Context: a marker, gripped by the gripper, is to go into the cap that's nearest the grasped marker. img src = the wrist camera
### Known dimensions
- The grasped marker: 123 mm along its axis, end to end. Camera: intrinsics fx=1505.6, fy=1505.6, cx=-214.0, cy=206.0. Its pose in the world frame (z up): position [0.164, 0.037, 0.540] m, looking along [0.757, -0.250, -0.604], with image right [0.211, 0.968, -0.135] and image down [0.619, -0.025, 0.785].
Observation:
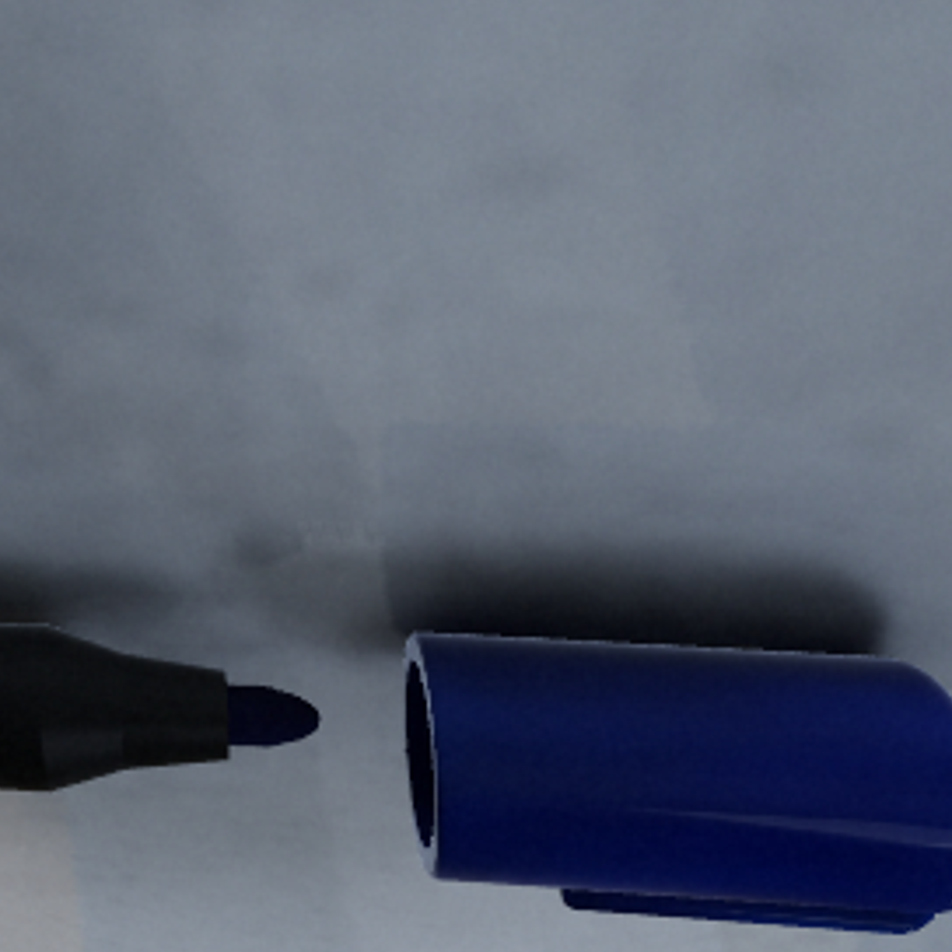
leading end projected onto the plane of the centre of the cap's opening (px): [417, 724]
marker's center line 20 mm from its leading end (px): [61, 707]
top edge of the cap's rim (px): [412, 659]
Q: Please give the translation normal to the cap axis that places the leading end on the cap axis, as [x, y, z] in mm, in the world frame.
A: [0.9, 0.0, 1.9]
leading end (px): [320, 718]
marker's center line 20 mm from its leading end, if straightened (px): [60, 704]
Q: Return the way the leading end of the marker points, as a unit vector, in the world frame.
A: [-0.01, 1.00, -0.01]
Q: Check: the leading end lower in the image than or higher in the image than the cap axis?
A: higher
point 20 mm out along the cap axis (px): [150, 736]
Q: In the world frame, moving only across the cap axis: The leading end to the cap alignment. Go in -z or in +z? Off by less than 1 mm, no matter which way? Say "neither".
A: +z
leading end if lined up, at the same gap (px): [322, 746]
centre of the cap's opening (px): [419, 752]
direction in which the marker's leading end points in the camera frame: [0.97, -0.04, -0.25]
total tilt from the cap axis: 1 degree
